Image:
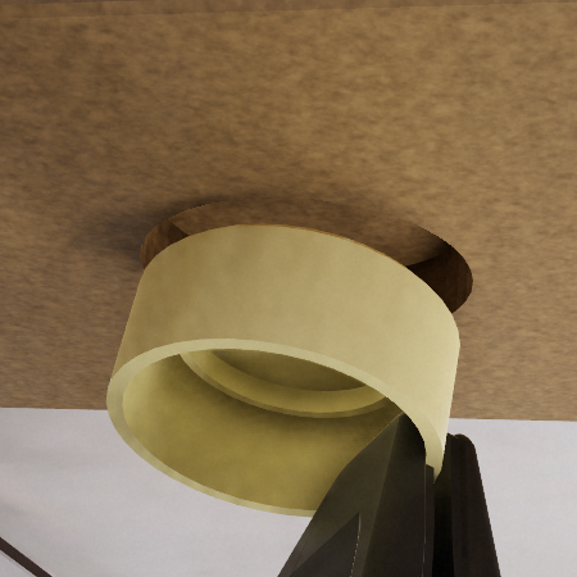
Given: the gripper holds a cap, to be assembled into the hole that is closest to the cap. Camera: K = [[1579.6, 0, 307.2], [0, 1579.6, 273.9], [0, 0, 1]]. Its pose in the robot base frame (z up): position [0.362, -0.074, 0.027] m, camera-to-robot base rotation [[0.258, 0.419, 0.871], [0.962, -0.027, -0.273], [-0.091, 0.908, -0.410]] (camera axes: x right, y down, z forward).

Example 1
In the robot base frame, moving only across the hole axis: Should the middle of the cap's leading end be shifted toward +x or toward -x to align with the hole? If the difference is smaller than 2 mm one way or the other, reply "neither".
+x
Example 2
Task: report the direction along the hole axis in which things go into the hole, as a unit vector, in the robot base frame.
[0.00, 0.00, -1.00]
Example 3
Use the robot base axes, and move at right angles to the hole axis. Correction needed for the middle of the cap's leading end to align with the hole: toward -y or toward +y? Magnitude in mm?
0.8 mm -y
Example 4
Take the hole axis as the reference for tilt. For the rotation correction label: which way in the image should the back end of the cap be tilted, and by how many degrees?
Right, 5.7°
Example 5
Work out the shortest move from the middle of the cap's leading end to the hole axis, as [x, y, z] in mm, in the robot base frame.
[3.4, -0.8, 0.0]
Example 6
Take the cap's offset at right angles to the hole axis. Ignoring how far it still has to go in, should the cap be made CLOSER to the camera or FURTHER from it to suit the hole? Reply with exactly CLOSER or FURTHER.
FURTHER
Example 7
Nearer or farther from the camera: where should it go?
farther
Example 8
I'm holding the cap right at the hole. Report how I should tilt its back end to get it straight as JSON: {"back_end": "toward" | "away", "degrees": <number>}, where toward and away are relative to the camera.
{"back_end": "away", "degrees": 10.8}
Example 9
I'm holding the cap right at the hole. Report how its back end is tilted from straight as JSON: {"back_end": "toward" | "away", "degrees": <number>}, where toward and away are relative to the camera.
{"back_end": "toward", "degrees": 10.8}
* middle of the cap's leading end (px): (299, 318)
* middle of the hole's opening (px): (306, 274)
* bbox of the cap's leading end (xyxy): [141, 216, 459, 405]
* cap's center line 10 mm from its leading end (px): (279, 407)
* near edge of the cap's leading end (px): (312, 221)
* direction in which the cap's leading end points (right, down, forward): [0.18, -0.80, 0.57]
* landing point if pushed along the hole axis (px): (305, 259)
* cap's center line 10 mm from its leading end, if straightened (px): (289, 417)
